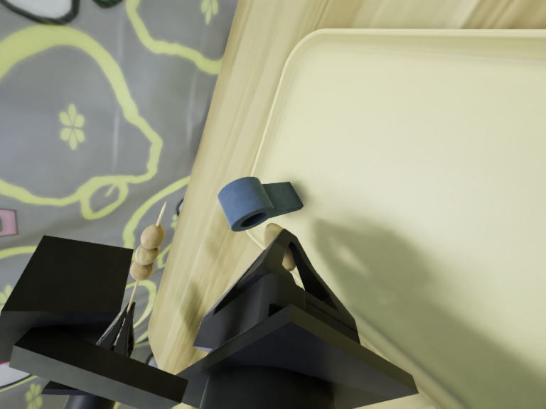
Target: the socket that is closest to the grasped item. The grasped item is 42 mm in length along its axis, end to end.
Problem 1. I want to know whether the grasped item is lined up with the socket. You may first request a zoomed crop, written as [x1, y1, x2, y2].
[200, 180, 310, 290]
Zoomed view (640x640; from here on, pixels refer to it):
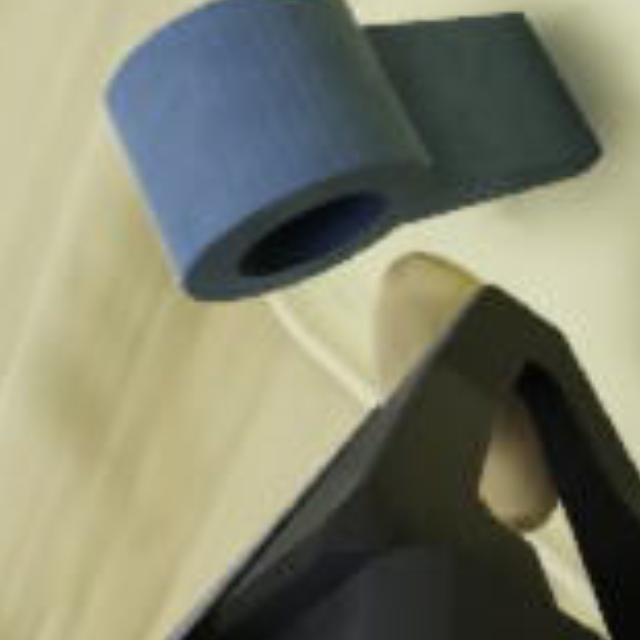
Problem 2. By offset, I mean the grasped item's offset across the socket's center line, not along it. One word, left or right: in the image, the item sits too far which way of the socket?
right
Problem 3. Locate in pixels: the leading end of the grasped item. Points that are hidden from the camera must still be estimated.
(401, 256)
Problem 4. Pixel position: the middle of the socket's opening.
(312, 235)
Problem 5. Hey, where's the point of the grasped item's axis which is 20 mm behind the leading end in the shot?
(462, 380)
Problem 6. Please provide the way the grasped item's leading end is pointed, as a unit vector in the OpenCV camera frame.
[-0.44, -0.85, 0.31]
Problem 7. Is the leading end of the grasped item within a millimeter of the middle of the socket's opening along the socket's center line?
No
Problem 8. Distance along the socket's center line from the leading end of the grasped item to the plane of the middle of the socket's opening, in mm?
10 mm
